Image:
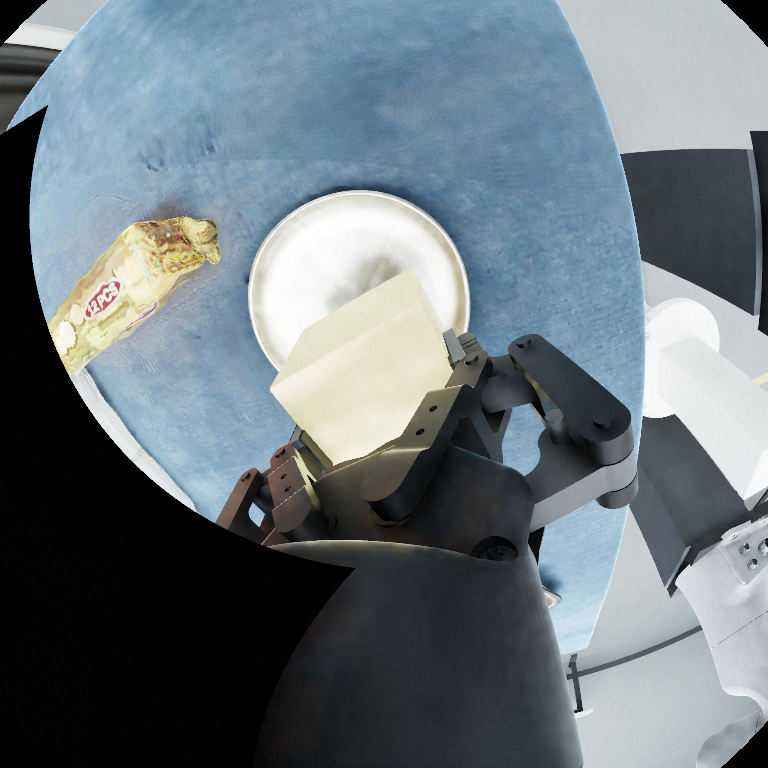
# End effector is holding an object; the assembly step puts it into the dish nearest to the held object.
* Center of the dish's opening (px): (355, 310)
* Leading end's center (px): (386, 348)
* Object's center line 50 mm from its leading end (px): (386, 392)
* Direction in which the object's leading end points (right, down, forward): [0.01, -0.49, 0.87]
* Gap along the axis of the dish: 5.9 mm
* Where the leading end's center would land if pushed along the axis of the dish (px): (387, 344)

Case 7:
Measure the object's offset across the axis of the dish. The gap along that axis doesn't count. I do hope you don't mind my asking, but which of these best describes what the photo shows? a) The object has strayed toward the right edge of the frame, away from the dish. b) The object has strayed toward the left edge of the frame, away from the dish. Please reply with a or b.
a

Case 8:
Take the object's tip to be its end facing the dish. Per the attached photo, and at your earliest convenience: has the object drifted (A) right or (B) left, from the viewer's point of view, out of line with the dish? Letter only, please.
A

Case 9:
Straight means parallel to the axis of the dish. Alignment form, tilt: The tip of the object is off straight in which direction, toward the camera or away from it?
The tip is off straight by 2° away from the camera.

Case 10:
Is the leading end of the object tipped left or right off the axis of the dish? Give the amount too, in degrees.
Left, 4°

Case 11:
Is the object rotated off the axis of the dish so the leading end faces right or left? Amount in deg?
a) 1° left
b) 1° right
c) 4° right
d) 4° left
d

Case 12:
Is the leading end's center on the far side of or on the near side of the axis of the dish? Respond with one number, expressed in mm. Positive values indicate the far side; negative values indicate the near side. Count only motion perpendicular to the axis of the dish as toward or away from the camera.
14.3

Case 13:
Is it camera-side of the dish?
No.
